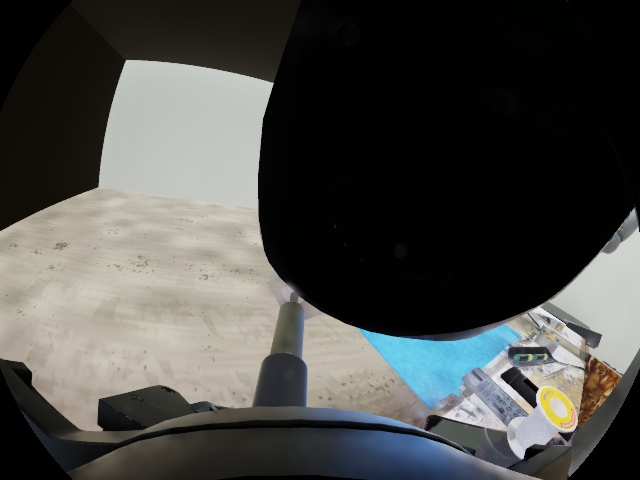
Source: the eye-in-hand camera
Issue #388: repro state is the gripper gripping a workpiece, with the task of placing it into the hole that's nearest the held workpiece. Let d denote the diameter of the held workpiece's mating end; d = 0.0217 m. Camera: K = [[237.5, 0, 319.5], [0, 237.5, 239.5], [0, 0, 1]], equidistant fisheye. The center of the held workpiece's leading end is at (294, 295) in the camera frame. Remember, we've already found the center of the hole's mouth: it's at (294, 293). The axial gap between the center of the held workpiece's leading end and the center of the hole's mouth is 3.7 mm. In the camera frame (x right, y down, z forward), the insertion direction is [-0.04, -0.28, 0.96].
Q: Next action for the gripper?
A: Swing the workpiece's back end 3° to the near side, pivoting on its leading end. Then guide it straight in.
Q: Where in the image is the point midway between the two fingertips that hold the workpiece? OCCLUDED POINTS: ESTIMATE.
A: (275, 429)
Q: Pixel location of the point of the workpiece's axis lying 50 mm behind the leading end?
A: (289, 329)
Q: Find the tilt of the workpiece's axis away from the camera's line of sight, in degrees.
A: 33°
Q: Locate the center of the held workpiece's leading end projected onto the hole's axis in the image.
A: (294, 295)
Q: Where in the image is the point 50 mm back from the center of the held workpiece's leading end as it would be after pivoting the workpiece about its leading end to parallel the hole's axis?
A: (291, 327)
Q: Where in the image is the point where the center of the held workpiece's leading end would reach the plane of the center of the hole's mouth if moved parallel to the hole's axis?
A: (294, 293)
